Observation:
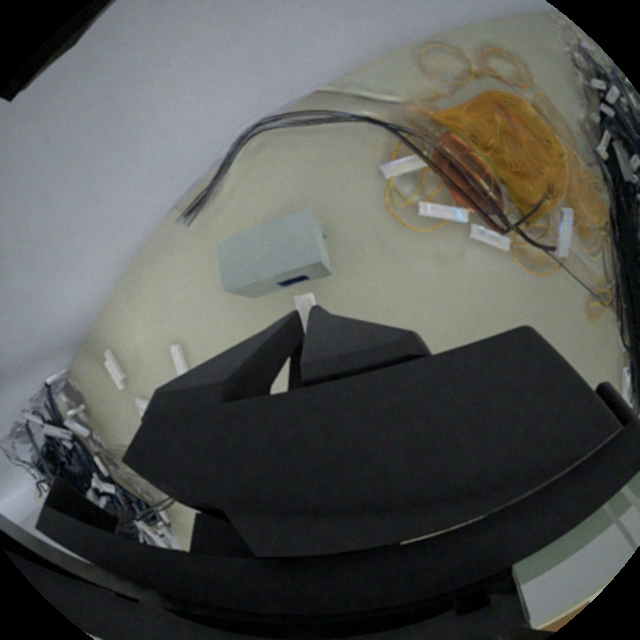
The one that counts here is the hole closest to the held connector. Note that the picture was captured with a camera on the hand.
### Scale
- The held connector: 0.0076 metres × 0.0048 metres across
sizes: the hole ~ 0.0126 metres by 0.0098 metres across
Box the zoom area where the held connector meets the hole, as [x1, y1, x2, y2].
[260, 240, 360, 340]
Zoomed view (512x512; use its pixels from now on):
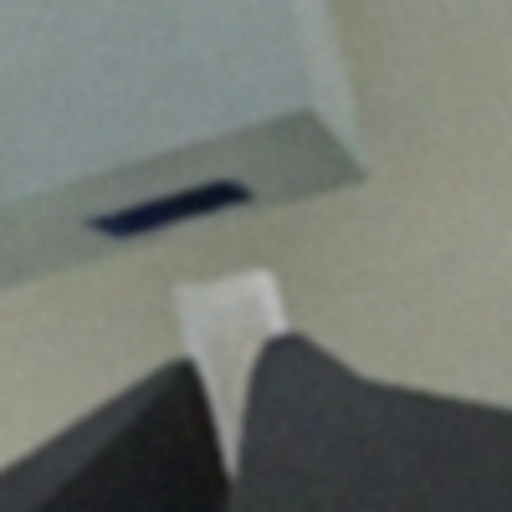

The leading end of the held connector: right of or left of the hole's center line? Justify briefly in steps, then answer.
Leading end at (221, 276), hole at (172, 210)
Gap along the axis ≈ 7.1 mm
Pushed straight in, it lands at (202, 198)
Its miss has a component of 32.2 px right
Scale that way ≈ 11.45 px/mm
Offset = 32.2 / 11.45 = 2.8 mm
=> right

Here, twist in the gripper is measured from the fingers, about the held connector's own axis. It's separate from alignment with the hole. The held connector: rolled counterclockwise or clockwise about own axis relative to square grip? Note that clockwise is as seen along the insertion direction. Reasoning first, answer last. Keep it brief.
Across its leading end, its midline runs from (182, 288) to (260, 263)
Square in the fingers, that would run from (179, 287) to (263, 265)
So it's rolled about 16° counterclockwise
=> counterclockwise

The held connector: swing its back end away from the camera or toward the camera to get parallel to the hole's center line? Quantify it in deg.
0°
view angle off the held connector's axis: 80°
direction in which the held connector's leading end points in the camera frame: [-0.24, -0.97, 0.07]
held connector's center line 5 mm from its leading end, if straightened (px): (234, 332)
